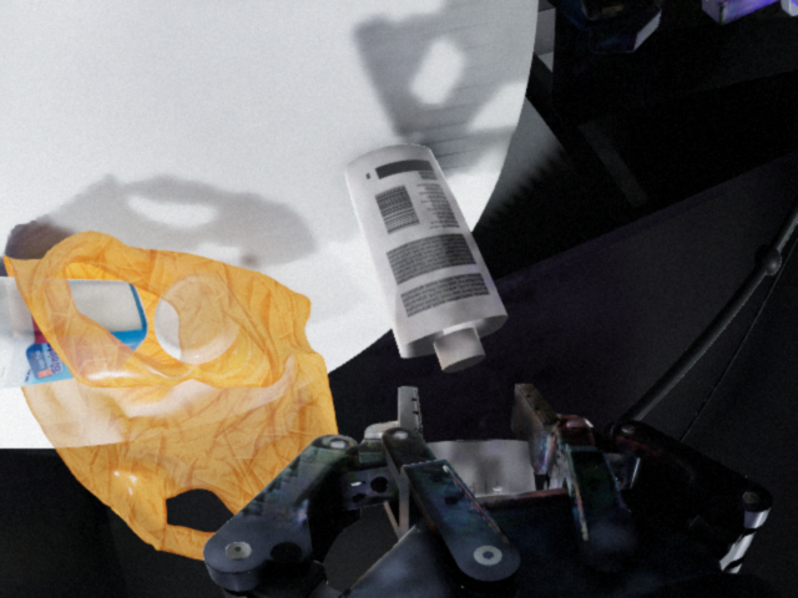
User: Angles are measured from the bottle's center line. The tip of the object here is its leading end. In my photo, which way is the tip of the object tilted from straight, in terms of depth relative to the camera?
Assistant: Away from the camera
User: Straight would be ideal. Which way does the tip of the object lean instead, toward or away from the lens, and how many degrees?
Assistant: Away from the lens, 16°
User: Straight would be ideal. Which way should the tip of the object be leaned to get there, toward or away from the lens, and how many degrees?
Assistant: Toward the lens, 16°
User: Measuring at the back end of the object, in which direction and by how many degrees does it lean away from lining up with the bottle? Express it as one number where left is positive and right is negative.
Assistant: +14°
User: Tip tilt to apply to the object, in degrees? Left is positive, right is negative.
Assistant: +14°
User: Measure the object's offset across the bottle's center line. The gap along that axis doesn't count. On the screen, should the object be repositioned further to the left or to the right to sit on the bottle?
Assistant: It should be repositioned further to the right.
